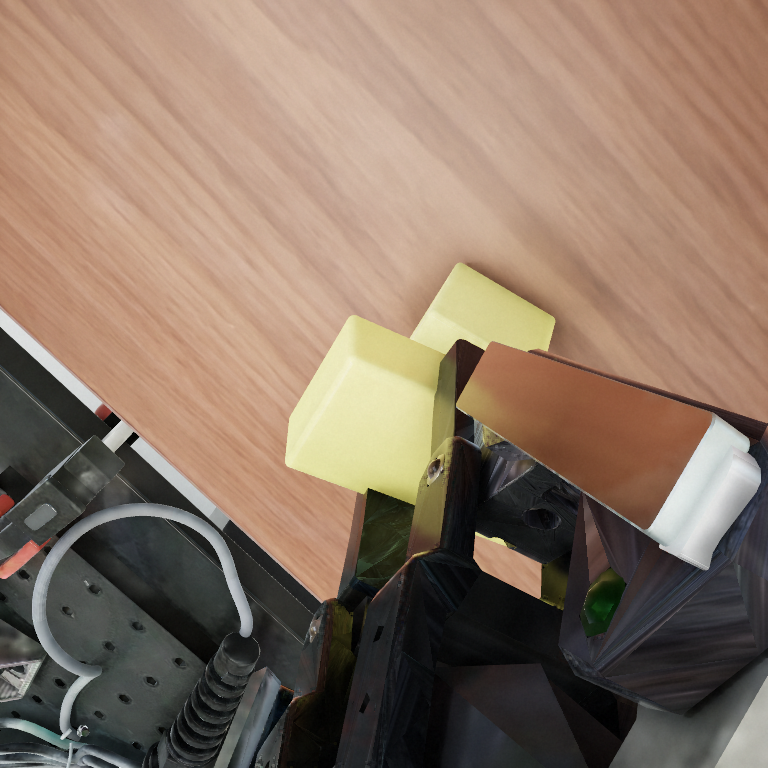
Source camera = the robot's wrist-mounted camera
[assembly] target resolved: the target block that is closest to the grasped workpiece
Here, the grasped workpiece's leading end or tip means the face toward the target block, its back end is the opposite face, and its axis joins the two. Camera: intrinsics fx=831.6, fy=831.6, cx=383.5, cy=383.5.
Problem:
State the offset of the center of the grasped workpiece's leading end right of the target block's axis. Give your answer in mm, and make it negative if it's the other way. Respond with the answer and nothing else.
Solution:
1
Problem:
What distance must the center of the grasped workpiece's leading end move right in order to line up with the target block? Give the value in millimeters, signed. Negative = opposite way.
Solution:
-1
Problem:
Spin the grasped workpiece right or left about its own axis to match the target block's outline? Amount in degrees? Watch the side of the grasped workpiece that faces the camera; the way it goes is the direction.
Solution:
Left, 1.8°
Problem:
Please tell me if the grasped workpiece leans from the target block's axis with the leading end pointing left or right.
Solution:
Left
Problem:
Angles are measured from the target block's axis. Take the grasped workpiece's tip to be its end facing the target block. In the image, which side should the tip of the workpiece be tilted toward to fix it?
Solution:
Right
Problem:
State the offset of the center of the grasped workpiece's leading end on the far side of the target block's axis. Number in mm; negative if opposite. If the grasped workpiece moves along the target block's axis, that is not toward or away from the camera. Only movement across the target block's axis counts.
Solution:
-5
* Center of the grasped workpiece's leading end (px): [448, 420]
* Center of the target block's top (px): [455, 387]
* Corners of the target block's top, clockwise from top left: [430, 308], [543, 377], [478, 460], [374, 397]
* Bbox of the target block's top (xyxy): [374, 308, 543, 460]
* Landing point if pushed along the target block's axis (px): [467, 373]
